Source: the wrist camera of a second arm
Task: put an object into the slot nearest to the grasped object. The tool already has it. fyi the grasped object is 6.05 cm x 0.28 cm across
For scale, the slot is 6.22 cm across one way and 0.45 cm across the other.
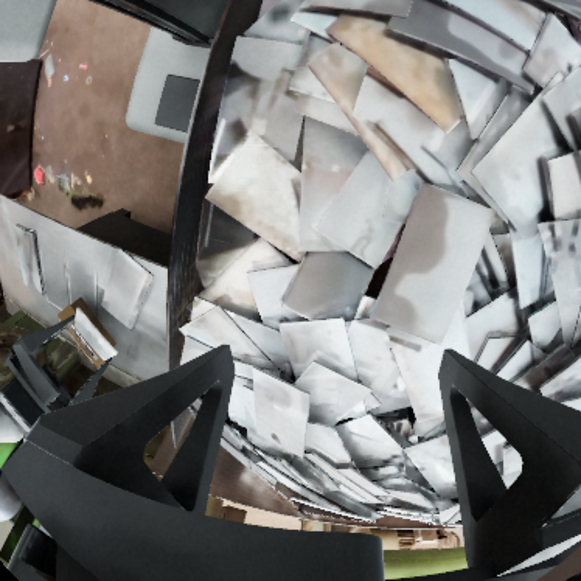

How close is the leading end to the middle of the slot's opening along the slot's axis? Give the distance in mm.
Can't tell exactly when looking along the axis: probably 24 to 73 mm. A side view would settle it.
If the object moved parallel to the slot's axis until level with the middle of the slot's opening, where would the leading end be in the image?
[87, 342]
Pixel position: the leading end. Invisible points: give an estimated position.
[89, 343]
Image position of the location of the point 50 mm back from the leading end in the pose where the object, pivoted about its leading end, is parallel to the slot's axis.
[92, 343]
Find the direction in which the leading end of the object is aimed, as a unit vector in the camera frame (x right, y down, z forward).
[-0.74, 0.33, 0.58]
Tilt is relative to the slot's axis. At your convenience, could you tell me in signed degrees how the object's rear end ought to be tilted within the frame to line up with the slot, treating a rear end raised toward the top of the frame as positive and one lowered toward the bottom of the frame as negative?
-7°
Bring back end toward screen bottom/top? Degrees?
Toward screen bottom, 7°
